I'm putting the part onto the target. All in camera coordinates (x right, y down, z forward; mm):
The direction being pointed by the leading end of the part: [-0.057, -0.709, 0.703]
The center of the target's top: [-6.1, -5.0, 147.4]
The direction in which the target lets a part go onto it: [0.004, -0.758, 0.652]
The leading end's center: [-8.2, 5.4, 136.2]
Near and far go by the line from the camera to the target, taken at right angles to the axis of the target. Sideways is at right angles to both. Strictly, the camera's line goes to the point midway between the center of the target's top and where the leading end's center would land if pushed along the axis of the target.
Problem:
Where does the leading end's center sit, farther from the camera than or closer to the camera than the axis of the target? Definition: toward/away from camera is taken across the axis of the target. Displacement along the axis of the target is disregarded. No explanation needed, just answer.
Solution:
Closer
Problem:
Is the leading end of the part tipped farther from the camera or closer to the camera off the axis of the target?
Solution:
Farther
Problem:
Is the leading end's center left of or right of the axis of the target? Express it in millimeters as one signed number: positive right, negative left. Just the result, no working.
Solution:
-2.1
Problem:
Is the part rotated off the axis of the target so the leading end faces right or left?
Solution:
Left
